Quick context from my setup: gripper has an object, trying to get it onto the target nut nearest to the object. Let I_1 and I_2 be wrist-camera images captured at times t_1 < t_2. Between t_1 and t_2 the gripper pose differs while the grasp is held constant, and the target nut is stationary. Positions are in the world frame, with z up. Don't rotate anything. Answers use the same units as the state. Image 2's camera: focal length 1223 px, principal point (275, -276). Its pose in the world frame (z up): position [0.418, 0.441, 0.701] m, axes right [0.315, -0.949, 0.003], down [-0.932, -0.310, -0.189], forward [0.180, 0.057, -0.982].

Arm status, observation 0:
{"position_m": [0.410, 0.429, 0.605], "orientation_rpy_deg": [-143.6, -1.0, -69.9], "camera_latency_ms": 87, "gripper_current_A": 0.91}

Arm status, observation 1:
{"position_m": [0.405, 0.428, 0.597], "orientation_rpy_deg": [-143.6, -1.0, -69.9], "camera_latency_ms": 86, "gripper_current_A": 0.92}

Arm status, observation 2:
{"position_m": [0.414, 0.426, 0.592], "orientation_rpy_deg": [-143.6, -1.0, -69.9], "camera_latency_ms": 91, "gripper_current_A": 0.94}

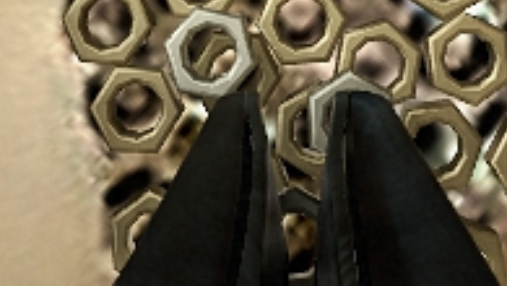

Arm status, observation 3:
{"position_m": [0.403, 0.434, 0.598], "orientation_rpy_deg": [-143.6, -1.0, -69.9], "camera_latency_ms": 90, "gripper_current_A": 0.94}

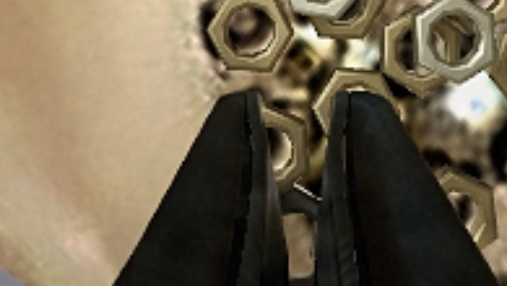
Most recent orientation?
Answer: [-143.6, -1.0, -69.9]
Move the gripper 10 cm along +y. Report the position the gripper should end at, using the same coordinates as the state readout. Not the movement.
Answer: [0.403, 0.534, 0.598]
